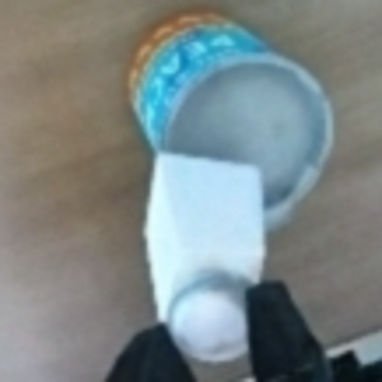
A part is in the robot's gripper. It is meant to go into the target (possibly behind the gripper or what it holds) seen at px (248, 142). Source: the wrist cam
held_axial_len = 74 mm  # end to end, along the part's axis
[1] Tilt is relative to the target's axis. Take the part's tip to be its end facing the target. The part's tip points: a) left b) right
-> b

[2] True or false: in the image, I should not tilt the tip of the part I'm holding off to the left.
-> False

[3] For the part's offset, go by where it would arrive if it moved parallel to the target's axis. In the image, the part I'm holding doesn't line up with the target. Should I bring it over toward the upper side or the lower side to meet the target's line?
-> upper

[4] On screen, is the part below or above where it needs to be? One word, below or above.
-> below

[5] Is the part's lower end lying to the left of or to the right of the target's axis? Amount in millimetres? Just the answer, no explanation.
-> left, 20 mm

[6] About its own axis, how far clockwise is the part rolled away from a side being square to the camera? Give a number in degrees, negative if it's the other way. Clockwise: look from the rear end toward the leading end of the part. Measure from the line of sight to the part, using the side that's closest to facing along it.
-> 19.3

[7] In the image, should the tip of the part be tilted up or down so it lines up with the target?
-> down

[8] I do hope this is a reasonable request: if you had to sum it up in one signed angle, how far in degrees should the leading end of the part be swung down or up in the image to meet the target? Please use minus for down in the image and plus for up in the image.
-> -2.0°
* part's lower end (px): (200, 198)
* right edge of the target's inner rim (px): (325, 135)
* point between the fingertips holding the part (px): (224, 335)
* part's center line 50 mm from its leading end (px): (212, 278)
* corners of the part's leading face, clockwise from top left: (157, 150), (259, 166), (239, 242), (141, 230)
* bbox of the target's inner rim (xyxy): [168, 62, 325, 216]
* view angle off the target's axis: 28.2 degrees
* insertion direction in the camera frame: [-0.26, -0.39, 0.88]

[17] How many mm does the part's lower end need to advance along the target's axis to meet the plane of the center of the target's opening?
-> Unclear from this far: roughly 0 to 23 mm. A closer look would settle it.
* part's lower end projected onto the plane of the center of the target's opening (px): (196, 192)
